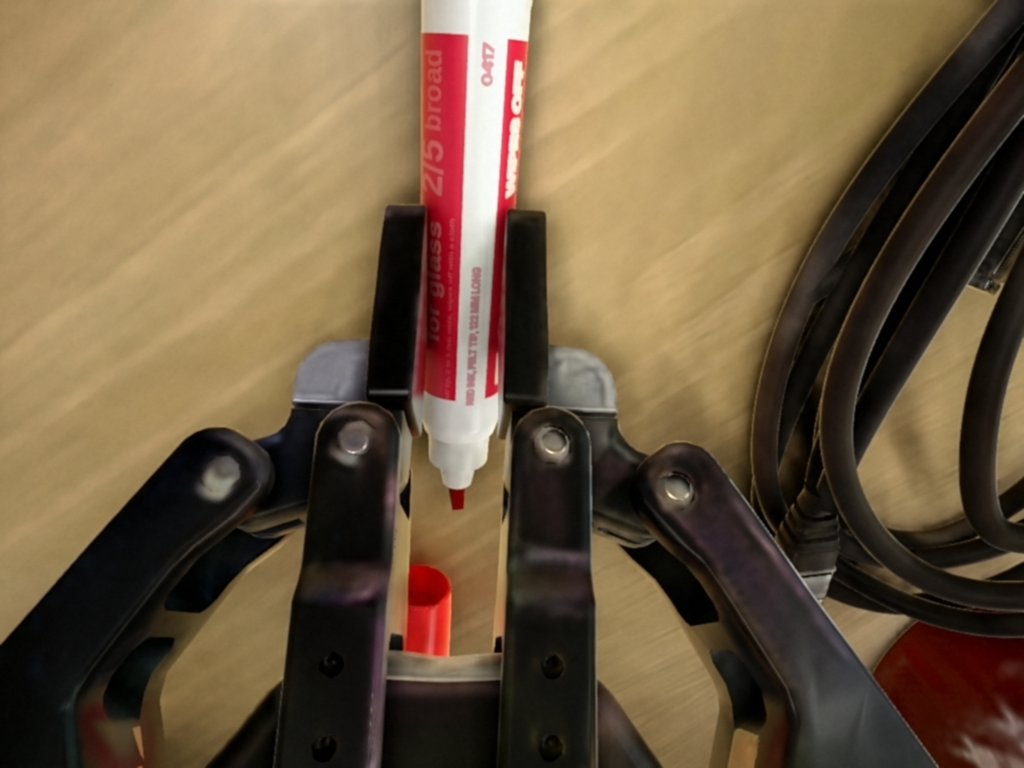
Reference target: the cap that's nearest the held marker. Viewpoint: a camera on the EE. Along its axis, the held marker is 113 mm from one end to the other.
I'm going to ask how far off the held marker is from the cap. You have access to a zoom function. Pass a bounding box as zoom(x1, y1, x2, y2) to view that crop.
zoom(250, 330, 570, 650)
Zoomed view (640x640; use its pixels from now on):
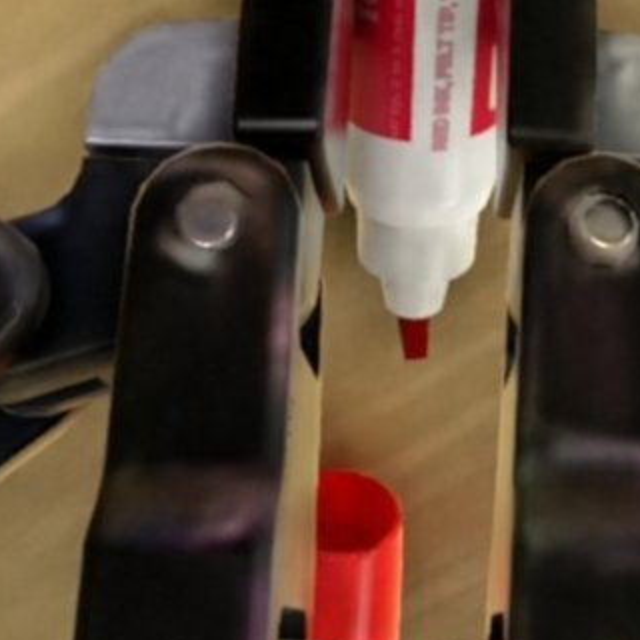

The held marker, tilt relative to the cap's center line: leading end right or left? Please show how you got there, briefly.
Leading end at [413, 353]
30 mm back along its center line: [423, 118]
If it were straight, that would be at [441, 117]
The difference has a component of 17.9 px left
At about 9.57 px/mm, that's 17.9 / 9.57 = 1.9 mm
Its back end leans asin(1.9 / 30) = 4° that way, so its leading end points right
Final answer: right

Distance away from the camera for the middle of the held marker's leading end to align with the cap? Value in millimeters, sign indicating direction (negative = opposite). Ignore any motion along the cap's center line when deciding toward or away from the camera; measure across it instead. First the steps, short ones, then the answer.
Leading end at [413, 353], cap at [338, 511]
Gap along the axis ≈ 23.8 mm
Pushed straight in, it lands at [395, 513]
Its miss has a component of 2.0 px away from the camera
Scale that way ≈ 5.8 px/mm
Offset = 2.0 / 5.8 = 0.3 mm
Final answer: -0.3
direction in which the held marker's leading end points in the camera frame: [-0.07, 0.90, 0.43]
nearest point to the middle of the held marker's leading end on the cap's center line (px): [353, 349]
